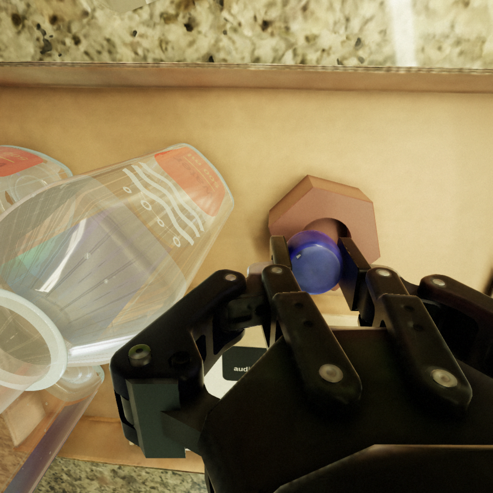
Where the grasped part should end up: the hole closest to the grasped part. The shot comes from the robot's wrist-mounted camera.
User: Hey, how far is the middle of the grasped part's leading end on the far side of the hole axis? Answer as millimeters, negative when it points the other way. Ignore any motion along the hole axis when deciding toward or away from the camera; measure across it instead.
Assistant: -5

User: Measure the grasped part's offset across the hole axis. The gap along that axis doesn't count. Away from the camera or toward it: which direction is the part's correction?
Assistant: Away from the camera.

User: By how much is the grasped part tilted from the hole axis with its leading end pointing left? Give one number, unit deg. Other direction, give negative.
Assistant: +2

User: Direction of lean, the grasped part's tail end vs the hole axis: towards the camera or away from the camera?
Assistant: towards

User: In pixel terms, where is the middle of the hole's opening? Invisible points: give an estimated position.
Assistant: (324, 242)

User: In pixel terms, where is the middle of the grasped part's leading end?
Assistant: (309, 255)

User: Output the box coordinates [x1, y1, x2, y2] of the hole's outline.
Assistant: [298, 217, 351, 265]

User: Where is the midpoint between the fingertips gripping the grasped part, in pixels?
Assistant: (309, 251)

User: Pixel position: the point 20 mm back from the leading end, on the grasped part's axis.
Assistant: (314, 268)

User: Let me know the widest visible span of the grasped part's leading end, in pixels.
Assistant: 55 px

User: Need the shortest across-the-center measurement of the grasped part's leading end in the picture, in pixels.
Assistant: 50 px

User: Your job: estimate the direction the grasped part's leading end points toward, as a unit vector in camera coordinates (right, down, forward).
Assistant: [0.08, -0.31, 0.95]

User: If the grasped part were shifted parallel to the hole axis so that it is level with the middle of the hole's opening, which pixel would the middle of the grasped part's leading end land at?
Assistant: (306, 240)

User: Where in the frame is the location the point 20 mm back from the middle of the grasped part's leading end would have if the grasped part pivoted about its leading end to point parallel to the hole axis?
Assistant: (313, 272)
